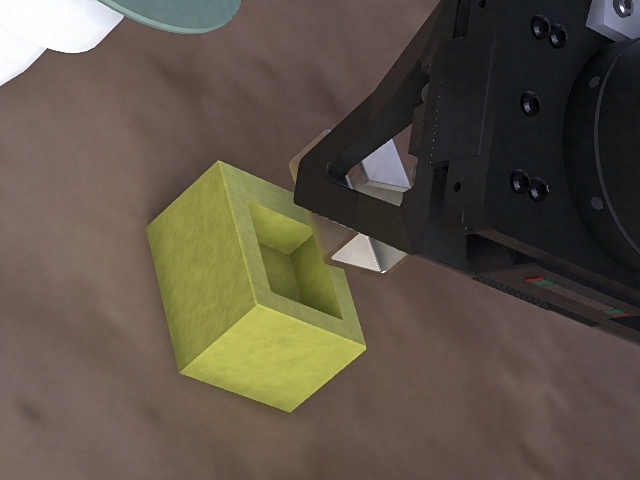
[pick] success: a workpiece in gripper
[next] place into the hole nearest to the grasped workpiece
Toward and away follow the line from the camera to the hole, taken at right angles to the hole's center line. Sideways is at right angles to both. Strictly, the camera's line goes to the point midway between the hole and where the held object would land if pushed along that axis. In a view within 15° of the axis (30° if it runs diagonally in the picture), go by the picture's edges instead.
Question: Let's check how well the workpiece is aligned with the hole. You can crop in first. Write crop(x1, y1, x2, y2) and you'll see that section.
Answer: crop(200, 140, 450, 390)
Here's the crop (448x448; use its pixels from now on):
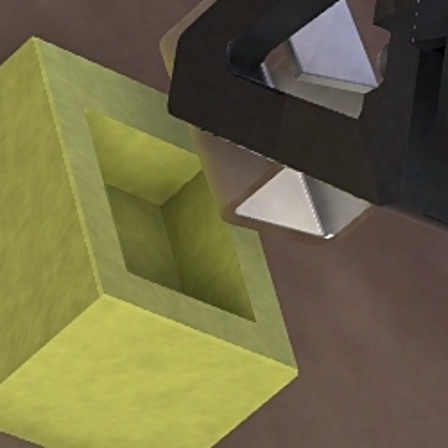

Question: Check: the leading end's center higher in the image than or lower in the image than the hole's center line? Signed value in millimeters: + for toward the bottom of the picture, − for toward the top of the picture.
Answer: -0.5

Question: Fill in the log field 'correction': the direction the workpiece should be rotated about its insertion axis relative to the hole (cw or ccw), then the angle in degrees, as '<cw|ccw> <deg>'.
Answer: cw 8

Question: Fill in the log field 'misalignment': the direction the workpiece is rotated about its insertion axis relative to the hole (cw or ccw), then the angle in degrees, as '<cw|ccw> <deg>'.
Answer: ccw 8

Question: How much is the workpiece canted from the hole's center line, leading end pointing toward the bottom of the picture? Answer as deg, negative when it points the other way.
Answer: -1

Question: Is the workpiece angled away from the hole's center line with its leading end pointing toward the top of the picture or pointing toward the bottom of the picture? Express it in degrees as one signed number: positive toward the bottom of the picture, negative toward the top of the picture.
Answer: -1

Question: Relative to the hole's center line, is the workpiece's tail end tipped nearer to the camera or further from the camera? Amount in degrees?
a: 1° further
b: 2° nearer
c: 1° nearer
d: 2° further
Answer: b

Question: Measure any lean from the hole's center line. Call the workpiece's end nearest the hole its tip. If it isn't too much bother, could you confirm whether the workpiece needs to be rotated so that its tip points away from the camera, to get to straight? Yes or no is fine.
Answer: No

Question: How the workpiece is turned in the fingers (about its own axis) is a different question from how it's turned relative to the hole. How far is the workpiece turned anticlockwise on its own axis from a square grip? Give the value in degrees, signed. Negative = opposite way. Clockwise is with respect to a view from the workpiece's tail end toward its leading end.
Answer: 7

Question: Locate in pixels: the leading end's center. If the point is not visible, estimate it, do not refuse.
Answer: (238, 149)

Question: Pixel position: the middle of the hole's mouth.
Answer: (169, 214)

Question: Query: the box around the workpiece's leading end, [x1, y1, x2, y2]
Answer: [152, 48, 324, 250]

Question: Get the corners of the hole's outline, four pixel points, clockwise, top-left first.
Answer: (83, 106), (209, 160), (256, 323), (127, 271)

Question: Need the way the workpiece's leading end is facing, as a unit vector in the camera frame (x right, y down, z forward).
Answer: [-0.66, 0.56, 0.51]

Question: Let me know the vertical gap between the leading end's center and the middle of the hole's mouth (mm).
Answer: 16.5

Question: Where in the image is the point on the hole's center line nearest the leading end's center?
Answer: (241, 151)

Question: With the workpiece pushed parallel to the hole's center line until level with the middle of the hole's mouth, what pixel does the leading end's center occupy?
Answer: (166, 212)

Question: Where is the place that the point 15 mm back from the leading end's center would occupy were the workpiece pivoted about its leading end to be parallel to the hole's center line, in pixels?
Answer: (305, 90)
